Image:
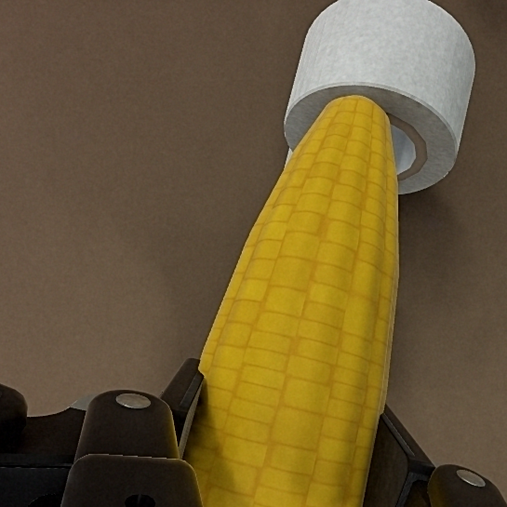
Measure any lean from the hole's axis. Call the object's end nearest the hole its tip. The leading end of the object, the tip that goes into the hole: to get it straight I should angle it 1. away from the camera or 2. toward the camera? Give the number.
2
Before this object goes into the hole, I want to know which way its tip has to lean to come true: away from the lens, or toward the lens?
Toward the lens
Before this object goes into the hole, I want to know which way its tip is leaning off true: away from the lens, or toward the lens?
Away from the lens
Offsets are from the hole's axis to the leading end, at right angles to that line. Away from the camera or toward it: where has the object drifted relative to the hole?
Toward it
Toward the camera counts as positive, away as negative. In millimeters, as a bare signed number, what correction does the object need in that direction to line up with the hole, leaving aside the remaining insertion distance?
-23
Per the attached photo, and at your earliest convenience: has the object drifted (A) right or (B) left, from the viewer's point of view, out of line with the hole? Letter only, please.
B
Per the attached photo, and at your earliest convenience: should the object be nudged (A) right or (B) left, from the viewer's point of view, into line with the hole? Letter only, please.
A
